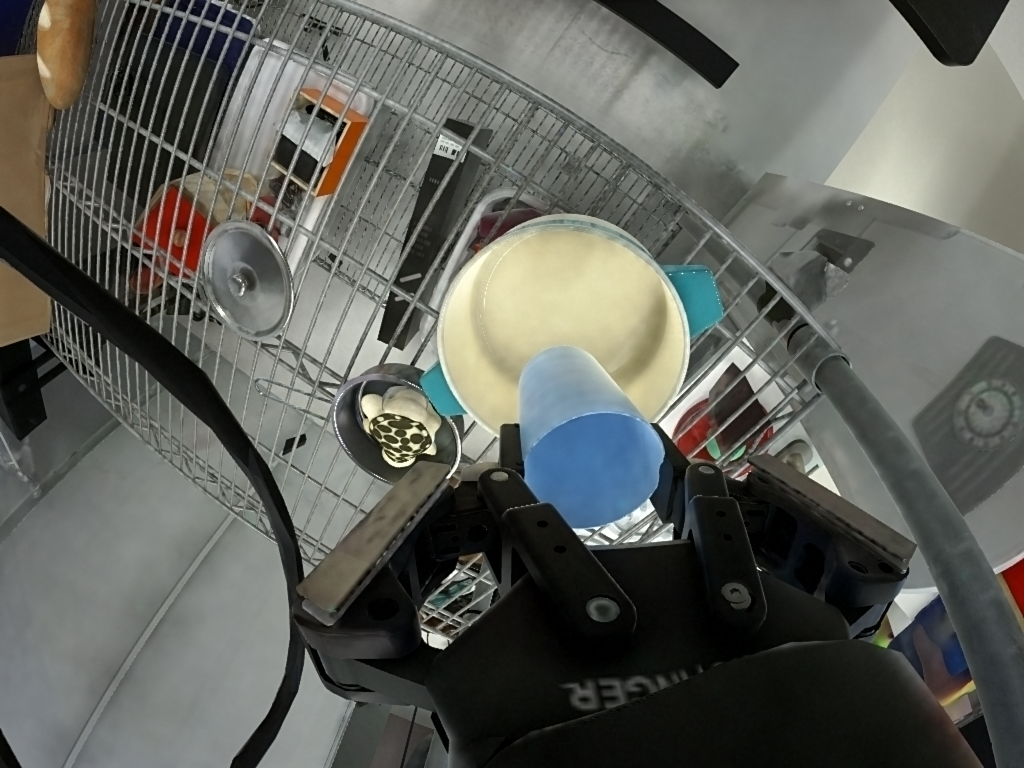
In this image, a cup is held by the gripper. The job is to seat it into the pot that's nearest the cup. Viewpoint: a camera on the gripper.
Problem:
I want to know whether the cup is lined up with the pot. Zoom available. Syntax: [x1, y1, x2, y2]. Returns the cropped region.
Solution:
[410, 240, 910, 740]
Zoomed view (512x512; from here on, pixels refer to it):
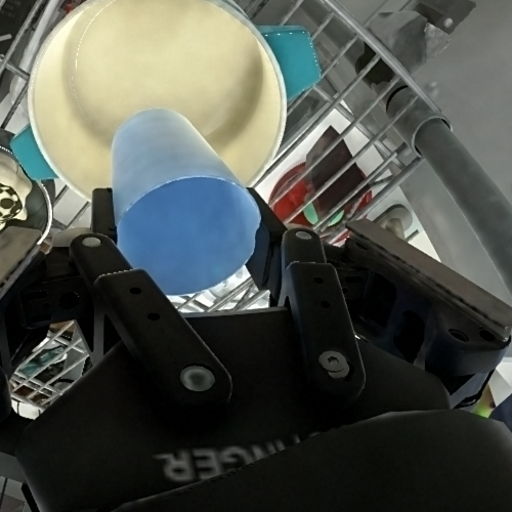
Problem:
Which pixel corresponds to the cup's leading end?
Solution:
(154, 147)
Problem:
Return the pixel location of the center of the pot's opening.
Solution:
(155, 117)
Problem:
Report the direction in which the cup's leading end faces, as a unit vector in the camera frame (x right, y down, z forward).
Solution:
[-0.07, -0.45, 0.89]
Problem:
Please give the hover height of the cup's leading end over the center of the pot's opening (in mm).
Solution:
18
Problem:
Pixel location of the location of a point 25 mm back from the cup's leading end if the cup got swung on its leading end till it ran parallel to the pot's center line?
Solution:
(149, 179)
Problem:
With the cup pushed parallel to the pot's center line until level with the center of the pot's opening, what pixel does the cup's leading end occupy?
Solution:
(157, 127)
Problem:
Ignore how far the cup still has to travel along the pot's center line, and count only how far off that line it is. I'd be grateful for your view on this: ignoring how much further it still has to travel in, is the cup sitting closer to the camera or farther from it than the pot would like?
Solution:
farther
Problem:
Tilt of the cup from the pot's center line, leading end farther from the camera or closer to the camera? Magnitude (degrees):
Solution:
5 deg farther
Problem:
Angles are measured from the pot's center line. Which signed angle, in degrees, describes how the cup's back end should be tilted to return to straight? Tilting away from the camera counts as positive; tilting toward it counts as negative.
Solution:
+5°
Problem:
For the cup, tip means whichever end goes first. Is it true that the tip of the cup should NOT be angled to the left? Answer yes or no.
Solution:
yes
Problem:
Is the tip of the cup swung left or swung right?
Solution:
It's swung left.
